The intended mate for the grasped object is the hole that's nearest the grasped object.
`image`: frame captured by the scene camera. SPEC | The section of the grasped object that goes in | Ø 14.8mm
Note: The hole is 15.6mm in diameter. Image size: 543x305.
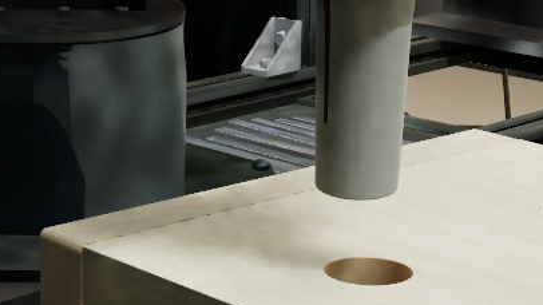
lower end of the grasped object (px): [356, 186]
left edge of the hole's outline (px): [323, 269]
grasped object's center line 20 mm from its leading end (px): [361, 75]
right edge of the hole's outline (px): [413, 272]
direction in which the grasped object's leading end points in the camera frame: [-0.02, 0.92, 0.38]
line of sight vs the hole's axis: 71.5°
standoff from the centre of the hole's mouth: 15.4 mm
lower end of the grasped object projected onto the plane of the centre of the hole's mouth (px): [352, 270]
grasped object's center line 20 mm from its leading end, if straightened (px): [361, 72]

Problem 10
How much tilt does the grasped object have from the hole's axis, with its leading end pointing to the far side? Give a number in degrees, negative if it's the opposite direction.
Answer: 4.7
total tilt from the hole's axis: 4.7°
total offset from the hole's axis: 2.7 mm
